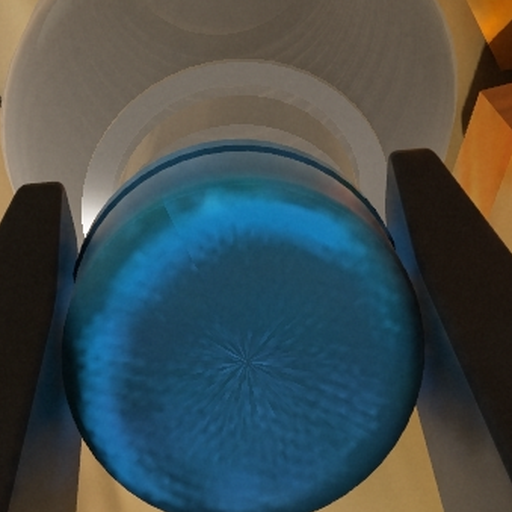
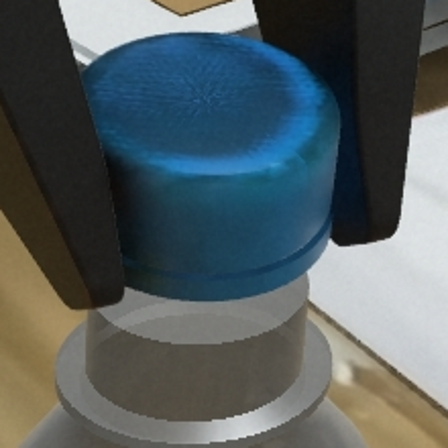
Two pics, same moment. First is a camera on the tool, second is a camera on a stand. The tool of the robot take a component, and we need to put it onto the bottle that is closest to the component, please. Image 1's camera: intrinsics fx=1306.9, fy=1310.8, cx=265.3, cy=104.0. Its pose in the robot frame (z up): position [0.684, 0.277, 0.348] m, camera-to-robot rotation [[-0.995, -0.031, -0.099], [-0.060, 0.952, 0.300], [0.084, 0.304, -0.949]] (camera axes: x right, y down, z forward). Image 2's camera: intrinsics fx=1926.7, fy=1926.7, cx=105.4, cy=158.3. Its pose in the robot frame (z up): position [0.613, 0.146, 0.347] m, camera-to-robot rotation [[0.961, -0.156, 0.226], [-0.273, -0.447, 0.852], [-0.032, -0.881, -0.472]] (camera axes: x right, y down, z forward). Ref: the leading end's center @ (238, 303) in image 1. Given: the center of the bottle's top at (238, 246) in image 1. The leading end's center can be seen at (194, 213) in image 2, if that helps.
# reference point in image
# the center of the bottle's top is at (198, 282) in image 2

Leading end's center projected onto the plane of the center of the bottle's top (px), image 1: (233, 267)
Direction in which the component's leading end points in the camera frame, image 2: [-0.03, 0.81, 0.59]
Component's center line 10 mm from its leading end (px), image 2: (199, 144)
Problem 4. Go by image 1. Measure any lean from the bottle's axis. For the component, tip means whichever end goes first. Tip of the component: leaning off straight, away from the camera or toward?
Away
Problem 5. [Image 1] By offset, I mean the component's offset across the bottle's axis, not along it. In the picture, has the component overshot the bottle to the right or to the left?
It has overshot to the left.
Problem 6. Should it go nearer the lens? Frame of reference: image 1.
Yes
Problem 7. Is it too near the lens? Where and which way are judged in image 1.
No
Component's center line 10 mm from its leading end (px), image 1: (244, 337)
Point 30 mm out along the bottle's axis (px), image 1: (262, 399)
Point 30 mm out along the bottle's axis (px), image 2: (195, 52)
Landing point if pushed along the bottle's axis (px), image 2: (195, 272)
